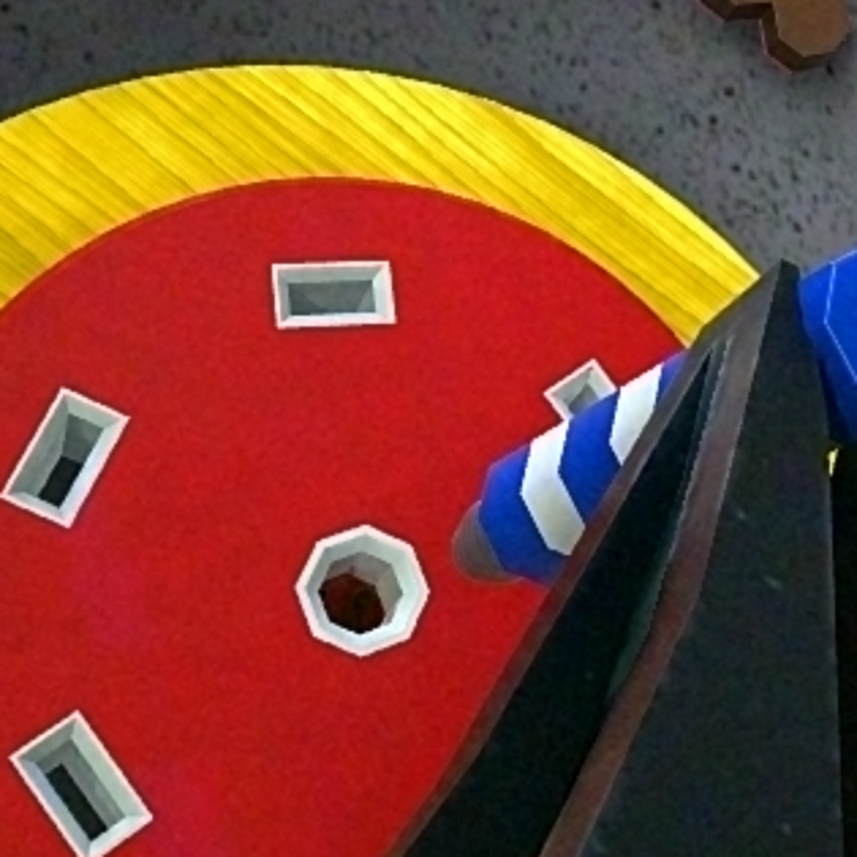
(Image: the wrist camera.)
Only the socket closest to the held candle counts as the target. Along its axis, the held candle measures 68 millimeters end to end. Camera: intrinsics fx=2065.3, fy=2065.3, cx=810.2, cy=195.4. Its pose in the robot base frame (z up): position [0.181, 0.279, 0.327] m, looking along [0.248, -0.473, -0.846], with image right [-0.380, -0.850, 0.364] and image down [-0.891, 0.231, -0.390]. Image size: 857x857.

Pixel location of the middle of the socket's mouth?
(363, 589)
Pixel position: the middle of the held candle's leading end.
(478, 552)
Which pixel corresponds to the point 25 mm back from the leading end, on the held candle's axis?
(624, 472)
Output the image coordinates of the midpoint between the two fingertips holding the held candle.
(817, 345)
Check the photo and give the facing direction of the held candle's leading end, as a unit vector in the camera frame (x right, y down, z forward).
[-0.60, 0.39, 0.70]
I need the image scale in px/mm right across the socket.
8.8
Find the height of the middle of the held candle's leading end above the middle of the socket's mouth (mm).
50.9
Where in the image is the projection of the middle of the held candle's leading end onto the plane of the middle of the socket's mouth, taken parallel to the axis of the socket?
(375, 662)
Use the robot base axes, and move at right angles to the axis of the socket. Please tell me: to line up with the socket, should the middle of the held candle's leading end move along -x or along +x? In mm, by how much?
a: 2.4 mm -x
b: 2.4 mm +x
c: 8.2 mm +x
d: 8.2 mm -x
c
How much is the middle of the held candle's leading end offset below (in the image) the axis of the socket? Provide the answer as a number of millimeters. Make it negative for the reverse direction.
+8.1
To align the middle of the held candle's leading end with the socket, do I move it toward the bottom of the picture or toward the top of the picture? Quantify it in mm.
8.1 mm up
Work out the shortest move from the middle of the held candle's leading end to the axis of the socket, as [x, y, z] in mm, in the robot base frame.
[8.2, -1.4, 0.0]
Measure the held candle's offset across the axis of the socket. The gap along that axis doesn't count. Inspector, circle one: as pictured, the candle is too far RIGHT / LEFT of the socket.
Right
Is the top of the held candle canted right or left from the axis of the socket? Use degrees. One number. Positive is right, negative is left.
+16
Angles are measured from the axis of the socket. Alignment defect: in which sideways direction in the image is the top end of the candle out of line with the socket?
Right
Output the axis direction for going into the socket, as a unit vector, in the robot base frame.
[0.00, 0.00, -1.00]
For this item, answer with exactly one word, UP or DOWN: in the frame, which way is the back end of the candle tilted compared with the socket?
UP
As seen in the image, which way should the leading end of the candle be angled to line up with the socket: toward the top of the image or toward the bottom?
top
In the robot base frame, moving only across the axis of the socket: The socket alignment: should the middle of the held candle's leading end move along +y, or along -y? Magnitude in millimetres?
1.4 mm -y
